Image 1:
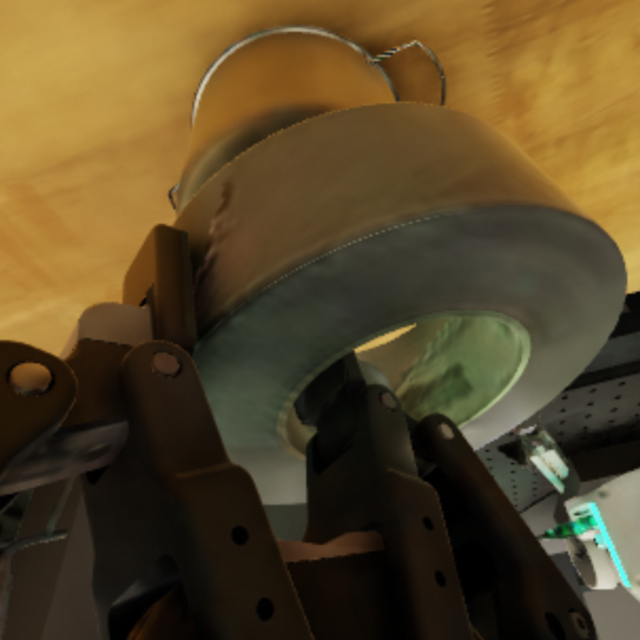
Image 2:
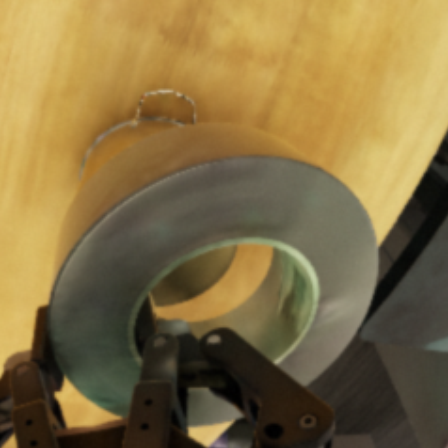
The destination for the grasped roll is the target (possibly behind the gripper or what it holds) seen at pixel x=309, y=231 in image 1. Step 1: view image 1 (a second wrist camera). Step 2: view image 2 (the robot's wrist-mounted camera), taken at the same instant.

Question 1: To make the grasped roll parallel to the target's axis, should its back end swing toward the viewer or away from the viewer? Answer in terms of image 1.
Toward

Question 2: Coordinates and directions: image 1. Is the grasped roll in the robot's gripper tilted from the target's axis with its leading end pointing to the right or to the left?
Left

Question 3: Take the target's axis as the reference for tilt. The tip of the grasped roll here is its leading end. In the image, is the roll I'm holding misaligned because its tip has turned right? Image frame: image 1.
No

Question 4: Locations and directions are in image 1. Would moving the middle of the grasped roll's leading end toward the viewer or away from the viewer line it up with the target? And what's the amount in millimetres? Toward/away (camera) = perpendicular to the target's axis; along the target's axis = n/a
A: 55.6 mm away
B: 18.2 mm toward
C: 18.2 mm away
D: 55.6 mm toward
B

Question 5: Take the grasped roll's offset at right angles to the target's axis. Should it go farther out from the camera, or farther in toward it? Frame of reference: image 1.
Farther in toward the camera, 18.2 mm.
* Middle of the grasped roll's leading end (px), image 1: (361, 291)
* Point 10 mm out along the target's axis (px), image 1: (311, 249)
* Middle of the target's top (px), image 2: (152, 248)
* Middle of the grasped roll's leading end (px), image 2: (201, 263)
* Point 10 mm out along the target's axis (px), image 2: (152, 260)
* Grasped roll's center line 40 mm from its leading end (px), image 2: (223, 314)
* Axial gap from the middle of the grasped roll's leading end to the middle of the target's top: 16.2 mm
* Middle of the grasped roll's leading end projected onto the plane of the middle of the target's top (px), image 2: (198, 243)
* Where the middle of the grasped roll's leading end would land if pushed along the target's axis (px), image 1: (356, 262)

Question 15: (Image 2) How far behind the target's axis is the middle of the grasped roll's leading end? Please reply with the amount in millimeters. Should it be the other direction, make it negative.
-0.6

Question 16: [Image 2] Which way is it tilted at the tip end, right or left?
left

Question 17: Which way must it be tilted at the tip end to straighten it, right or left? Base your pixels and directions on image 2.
right
